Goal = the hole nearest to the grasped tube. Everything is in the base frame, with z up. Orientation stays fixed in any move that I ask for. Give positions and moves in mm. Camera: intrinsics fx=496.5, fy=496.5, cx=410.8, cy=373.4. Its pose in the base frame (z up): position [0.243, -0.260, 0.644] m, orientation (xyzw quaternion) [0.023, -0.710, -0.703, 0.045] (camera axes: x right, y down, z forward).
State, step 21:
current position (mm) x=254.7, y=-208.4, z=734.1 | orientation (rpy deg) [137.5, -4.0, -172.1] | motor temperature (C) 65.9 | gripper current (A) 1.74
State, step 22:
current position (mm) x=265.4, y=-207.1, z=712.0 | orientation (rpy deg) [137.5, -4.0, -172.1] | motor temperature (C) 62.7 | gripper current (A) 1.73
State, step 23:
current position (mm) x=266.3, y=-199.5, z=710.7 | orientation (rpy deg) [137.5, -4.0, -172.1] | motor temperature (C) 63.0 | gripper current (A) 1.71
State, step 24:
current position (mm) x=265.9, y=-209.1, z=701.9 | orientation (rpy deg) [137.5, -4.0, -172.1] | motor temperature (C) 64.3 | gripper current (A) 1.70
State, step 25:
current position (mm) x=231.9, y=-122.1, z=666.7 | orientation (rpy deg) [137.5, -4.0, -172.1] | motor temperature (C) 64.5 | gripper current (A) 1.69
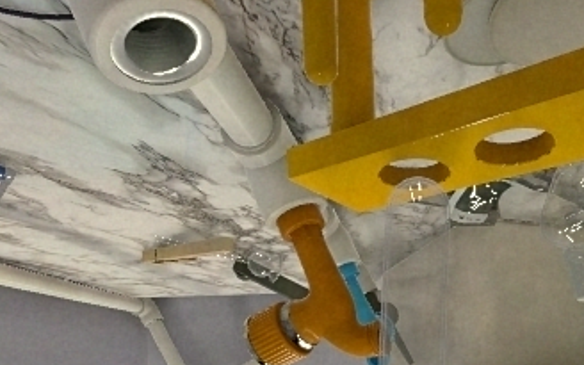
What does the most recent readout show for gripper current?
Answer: 1.69 A

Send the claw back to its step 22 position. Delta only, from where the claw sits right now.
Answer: x=33.5, y=-85.0, z=45.3

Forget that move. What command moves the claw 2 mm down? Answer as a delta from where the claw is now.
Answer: x=0.0, y=0.0, z=-2.0
